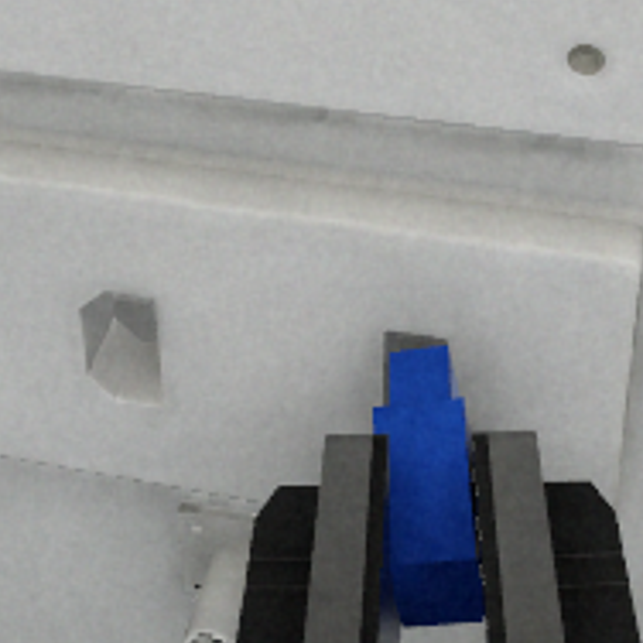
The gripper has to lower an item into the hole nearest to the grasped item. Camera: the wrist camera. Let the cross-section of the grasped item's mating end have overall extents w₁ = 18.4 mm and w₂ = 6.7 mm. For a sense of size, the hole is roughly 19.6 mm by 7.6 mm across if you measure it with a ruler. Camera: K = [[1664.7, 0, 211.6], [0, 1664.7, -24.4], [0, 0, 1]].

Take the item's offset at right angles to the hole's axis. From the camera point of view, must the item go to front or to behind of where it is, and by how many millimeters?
To behind, 6 mm
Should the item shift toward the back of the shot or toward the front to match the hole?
Toward the back
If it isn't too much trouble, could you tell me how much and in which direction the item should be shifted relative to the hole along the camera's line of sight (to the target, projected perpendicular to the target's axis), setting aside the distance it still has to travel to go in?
6 mm away from the camera
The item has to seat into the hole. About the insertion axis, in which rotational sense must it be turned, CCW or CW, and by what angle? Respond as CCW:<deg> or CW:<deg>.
CW:11
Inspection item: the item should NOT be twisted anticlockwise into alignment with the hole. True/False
True
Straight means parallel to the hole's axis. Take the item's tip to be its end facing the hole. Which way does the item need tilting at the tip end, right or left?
Right
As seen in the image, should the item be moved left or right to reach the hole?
Left
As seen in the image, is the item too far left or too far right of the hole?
Too far right
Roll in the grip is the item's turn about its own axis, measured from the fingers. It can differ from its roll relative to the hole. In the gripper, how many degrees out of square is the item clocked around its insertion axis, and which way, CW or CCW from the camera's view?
7° CCW
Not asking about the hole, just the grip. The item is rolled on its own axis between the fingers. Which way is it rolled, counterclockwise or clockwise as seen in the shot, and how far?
Counterclockwise, 7°
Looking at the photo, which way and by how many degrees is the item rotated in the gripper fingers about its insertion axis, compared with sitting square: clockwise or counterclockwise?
counterclockwise, 7°
